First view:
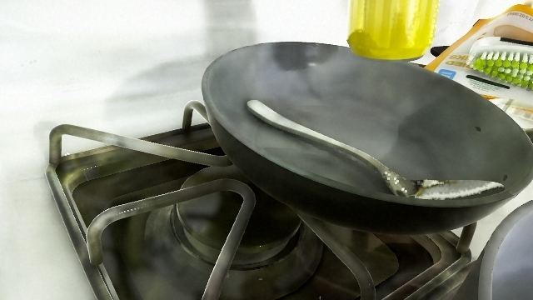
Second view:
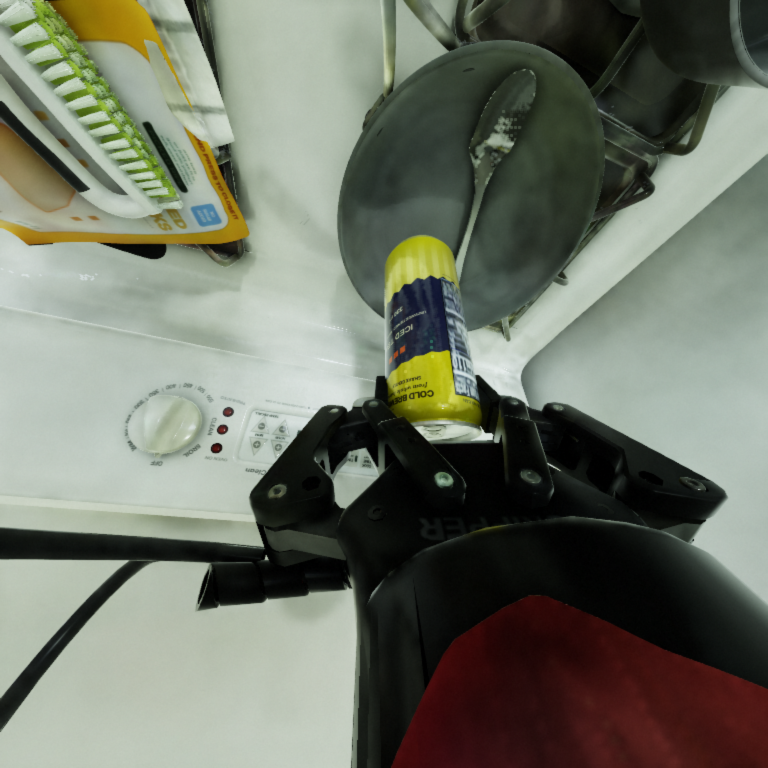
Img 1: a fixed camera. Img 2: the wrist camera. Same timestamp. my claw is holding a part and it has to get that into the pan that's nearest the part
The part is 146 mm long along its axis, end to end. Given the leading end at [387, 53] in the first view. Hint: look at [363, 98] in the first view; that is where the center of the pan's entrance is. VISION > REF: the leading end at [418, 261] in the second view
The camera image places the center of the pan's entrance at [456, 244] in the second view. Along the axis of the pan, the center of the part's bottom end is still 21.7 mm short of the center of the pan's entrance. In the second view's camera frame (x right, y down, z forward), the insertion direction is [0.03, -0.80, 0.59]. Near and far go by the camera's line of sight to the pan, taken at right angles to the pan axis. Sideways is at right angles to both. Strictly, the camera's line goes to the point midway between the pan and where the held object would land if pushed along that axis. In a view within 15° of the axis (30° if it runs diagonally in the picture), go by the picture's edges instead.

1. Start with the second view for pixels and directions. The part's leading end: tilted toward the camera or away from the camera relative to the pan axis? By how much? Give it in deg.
toward, 11°
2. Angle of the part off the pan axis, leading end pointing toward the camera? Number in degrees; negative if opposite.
11
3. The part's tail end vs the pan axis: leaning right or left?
left
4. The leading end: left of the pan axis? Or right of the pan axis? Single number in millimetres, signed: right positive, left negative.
-33.2
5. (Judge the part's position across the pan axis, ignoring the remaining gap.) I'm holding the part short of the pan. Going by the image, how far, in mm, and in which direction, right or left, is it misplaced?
33.2 mm, left
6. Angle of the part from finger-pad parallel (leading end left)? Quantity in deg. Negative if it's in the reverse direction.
-1
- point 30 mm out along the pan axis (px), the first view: [376, 53]
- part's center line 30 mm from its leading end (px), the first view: [392, 7]
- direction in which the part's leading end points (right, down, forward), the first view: [0.04, 0.88, 0.47]
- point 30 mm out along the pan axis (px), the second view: [462, 262]
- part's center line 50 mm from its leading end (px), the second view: [422, 308]
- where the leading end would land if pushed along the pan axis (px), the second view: [416, 249]
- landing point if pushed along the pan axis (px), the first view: [377, 82]
